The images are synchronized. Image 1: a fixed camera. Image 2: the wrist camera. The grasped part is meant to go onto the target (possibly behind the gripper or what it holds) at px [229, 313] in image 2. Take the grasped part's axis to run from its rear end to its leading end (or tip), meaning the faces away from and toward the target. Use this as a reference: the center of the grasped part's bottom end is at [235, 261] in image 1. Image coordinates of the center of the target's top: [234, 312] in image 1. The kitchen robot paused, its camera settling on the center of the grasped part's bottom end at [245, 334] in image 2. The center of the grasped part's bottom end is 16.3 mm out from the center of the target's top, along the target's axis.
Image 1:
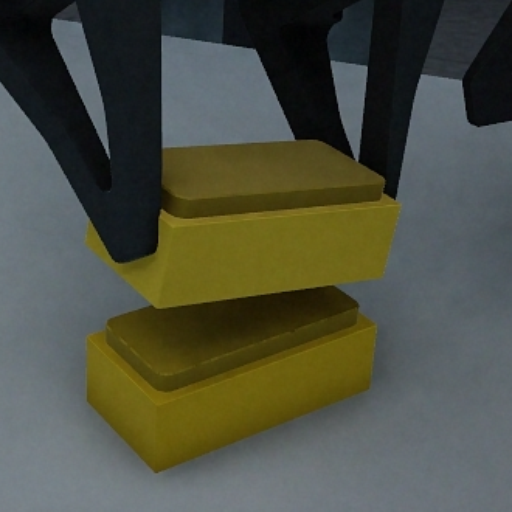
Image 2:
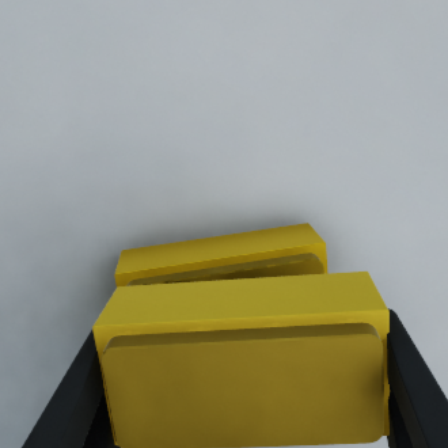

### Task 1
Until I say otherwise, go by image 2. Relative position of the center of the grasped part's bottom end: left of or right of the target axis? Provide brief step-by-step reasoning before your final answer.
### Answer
Leading end at [245, 334], target at [229, 313]
Gap along the axis ≈ 16.3 mm
Pushed straight on, it lands at [237, 304]
Its miss has a component of 9.6 px right
Scale that way ≈ 3.4 px/mm
Offset = 9.6 / 3.4 = 2.8 mm
=> Right
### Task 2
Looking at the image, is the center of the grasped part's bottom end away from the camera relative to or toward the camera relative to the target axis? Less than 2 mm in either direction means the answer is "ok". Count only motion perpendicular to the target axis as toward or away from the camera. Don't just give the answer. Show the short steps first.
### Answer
Image 2: leading end at [245, 334], target at [229, 313]
Image 1: leading end at [235, 261], target at [234, 312]
Let g be the gap along the axis, d the offset away from image 2's camera, and s the offset to the right in image 2
s ≈ 2.8 mm
In image 2 it looks 5.9 mm out along the axis: 0.5 g + 0.87 d - 0.02 s = 5.9
In image 1 it looks 11.8 mm out along the axis: 0.85 g + 0.38 d - 0.37 s = 11.8
Solving: g = 16.2 mm, d = -2.5 mm
=> Toward
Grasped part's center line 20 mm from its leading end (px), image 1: [252, 181]
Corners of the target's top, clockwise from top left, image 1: [98, 319], [296, 257], [366, 306], [161, 378]
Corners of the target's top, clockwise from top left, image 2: [121, 287], [324, 256], [329, 337], [136, 370]
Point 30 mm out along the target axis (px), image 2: [244, 378]
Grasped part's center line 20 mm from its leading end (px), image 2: [243, 384]
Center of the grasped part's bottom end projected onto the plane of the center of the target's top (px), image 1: [232, 321]
